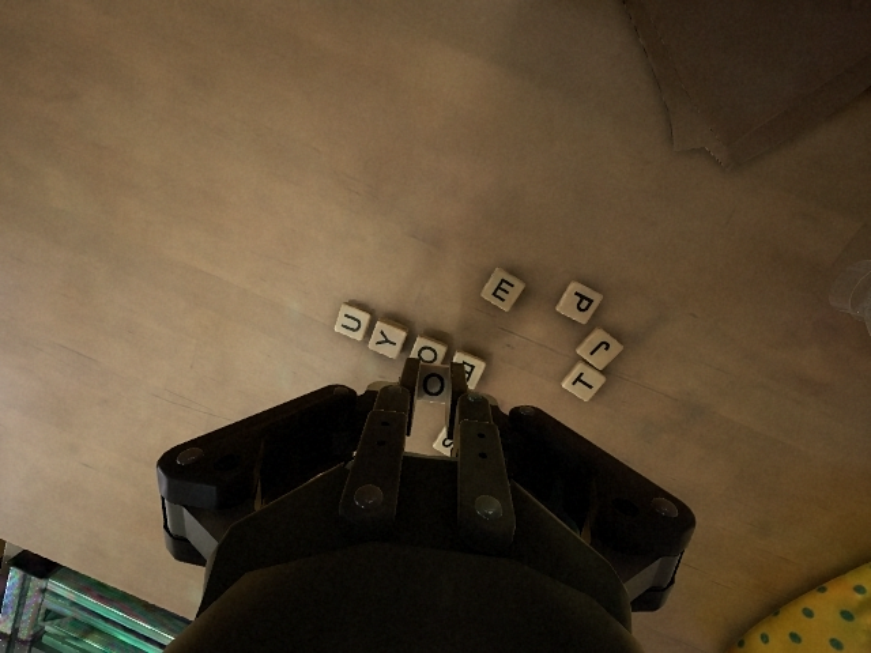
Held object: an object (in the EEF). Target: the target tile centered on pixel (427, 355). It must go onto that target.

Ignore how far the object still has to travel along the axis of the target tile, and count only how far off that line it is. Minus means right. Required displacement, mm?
7.9 mm
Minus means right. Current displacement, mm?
-7.9 mm
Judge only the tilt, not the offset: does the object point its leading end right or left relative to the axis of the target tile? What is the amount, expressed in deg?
Hard to tell from this view: probably between 19 deg left and 9 deg right. I'd look again from closer, or from another side.
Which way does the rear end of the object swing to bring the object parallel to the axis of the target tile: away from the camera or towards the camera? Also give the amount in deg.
Hard to tell from this view: somewhere between 6 deg towards and 22 deg away. A closer look or another angle would help.
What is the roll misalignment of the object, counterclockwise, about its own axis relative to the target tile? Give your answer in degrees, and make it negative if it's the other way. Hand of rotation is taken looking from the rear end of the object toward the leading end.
+16
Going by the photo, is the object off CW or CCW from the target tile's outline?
It's off 16° CCW.
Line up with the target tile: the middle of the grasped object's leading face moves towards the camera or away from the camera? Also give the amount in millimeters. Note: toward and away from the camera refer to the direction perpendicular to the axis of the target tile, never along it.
Towards, 0.7 mm
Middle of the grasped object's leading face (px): (433, 381)
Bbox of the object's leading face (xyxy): [413, 361, 454, 402]
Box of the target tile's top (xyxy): [406, 335, 448, 375]
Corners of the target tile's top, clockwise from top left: (417, 335), (448, 347), (436, 375), (406, 363)
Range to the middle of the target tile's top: 21.2 cm
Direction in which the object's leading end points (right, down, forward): [0.05, -0.11, 0.99]
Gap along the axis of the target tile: 31.0 mm
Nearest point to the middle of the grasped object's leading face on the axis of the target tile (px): (419, 375)
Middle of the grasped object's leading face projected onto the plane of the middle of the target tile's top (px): (439, 360)
